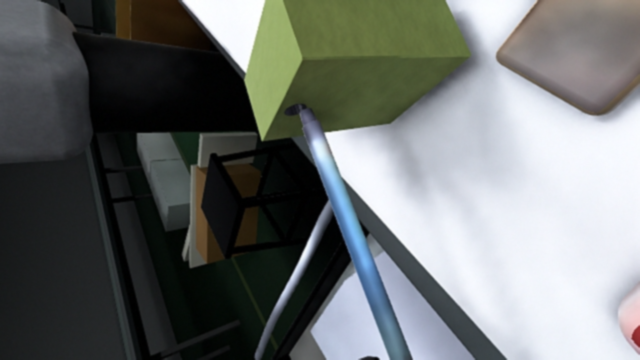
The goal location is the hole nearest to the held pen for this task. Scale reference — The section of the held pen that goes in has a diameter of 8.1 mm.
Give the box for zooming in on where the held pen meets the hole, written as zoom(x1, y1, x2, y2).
zoom(260, 90, 360, 190)
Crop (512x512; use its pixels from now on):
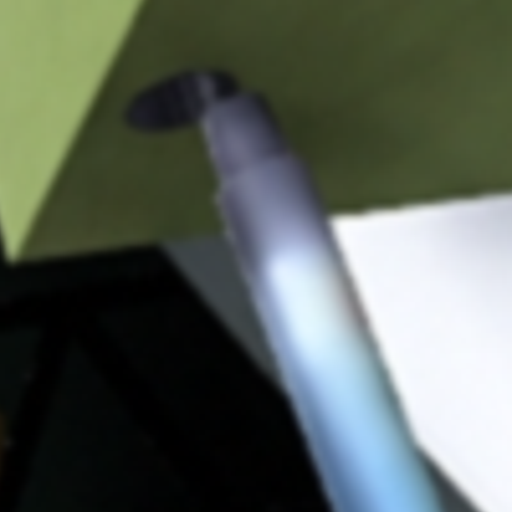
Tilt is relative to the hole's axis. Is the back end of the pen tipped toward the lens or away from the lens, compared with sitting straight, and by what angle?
Away from the lens, 3°
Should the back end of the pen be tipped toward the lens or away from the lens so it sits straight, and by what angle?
Toward the lens, 3°
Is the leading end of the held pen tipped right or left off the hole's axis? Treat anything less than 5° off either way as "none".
none
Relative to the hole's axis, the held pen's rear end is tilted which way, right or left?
Right
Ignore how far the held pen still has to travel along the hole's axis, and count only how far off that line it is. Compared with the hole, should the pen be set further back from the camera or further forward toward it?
Further back
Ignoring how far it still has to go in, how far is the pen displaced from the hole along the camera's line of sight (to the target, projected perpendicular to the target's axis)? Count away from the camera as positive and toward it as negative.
-2 mm
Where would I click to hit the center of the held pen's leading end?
[234, 109]
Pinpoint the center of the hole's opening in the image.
[181, 101]
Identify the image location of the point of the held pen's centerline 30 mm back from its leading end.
[363, 445]
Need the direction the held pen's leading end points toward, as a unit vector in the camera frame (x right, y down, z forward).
[-0.35, -0.92, 0.16]
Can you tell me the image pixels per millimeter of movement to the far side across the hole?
5.3
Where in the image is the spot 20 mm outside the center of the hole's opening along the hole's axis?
[251, 318]
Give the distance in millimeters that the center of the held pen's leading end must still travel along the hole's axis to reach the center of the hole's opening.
3 mm
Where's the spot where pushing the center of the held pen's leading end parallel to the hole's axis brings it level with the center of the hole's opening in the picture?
[222, 75]
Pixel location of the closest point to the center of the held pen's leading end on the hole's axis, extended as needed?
[192, 135]
